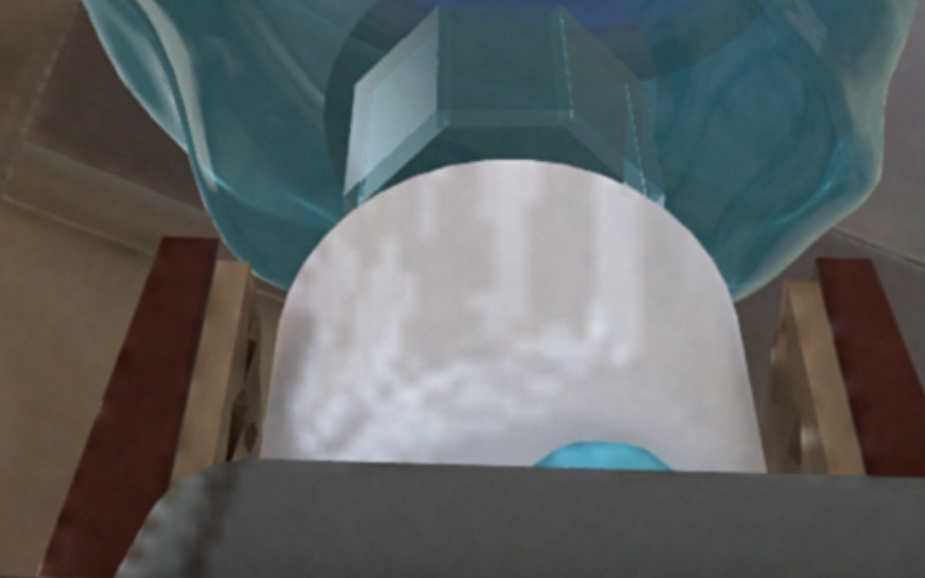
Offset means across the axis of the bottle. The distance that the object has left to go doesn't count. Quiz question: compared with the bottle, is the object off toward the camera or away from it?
Toward it
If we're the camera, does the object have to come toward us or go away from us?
away from us
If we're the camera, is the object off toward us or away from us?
toward us
